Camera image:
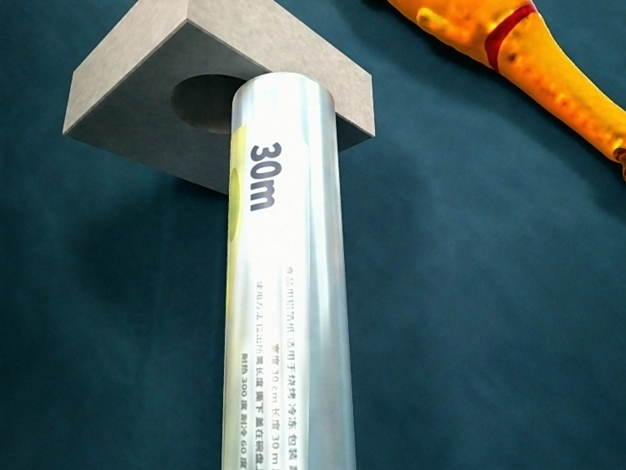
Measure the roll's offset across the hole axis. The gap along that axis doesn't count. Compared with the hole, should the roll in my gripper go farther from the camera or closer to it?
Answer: It should go farther from the camera.
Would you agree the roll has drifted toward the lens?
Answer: Yes
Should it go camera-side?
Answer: No.
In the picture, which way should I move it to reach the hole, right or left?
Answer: left
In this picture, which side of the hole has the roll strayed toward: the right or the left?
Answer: It has strayed toward the right.
